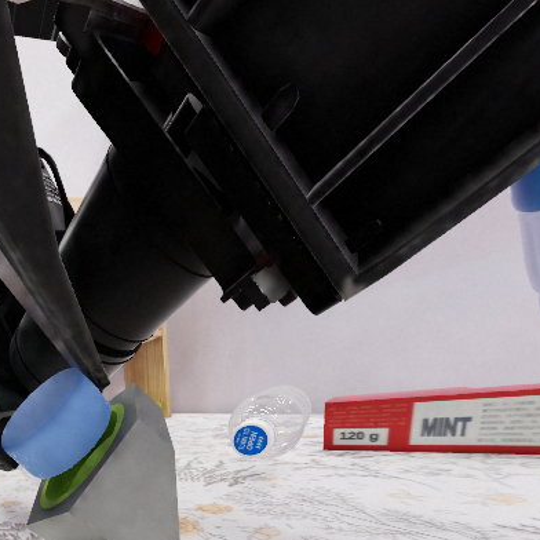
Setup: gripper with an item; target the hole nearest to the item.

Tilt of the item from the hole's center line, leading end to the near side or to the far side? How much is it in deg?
13.4° to the far side
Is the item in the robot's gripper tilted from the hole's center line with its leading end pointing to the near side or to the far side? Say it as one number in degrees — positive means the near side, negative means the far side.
-13.4
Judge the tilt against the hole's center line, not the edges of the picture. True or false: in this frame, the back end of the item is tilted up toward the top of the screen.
True
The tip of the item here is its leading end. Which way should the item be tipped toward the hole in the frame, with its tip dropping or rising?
rising
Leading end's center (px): (68, 437)
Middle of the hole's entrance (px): (78, 454)
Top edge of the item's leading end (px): (104, 399)
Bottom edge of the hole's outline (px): (45, 497)
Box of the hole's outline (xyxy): [45, 410, 117, 500]
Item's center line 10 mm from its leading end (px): (47, 415)
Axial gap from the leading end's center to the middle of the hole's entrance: 6 mm
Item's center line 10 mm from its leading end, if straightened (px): (42, 417)
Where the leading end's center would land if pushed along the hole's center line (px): (83, 449)
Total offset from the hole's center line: 2 mm
